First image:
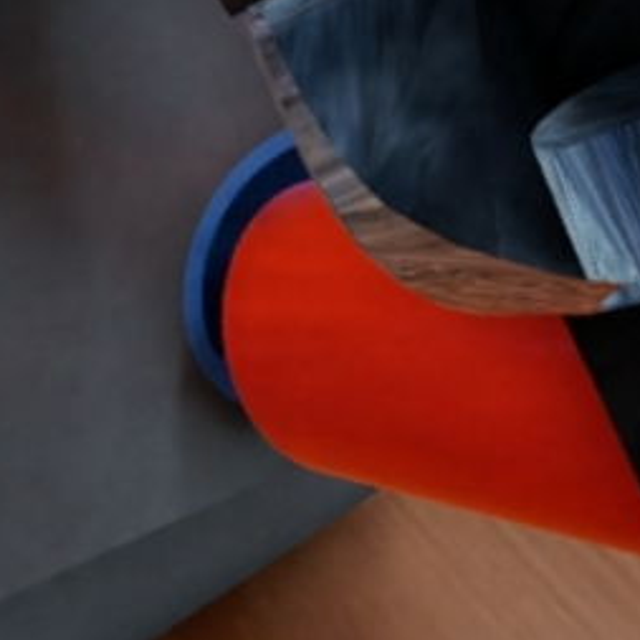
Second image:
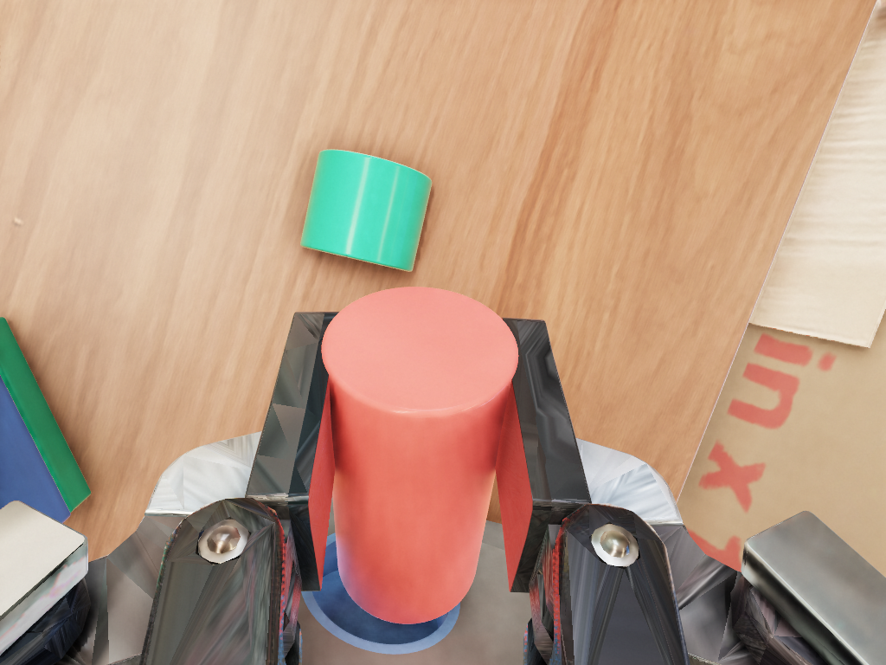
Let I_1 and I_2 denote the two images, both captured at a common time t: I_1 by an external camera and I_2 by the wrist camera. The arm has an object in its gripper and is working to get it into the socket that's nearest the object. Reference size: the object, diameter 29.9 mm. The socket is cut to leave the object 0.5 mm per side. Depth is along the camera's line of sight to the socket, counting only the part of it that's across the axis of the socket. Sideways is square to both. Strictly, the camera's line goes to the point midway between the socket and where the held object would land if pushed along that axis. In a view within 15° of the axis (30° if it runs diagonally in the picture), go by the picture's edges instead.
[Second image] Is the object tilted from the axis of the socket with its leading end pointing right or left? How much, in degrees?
Right, 8°

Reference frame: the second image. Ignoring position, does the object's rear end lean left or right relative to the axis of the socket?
Left

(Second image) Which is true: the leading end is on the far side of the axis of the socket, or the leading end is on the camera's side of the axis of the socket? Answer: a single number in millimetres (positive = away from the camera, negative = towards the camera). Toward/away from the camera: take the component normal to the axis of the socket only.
+2

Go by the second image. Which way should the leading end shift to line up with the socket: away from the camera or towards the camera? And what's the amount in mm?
Towards, 2 mm

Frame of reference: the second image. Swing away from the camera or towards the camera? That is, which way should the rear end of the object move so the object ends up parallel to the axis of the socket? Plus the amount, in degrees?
Away, 21°

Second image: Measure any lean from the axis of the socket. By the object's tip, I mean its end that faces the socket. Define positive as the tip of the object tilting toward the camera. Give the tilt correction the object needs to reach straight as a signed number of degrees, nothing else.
21
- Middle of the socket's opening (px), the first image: (320, 270)
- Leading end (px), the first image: (337, 321)
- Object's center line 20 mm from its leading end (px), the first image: (511, 320)
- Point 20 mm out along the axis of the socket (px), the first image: (460, 341)
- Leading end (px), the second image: (407, 555)
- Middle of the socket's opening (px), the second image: (382, 583)
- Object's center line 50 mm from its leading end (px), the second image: (418, 391)
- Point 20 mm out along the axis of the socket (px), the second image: (404, 508)
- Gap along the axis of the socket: 7 mm
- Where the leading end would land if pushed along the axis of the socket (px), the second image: (399, 581)
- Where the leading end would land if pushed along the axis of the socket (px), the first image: (295, 297)
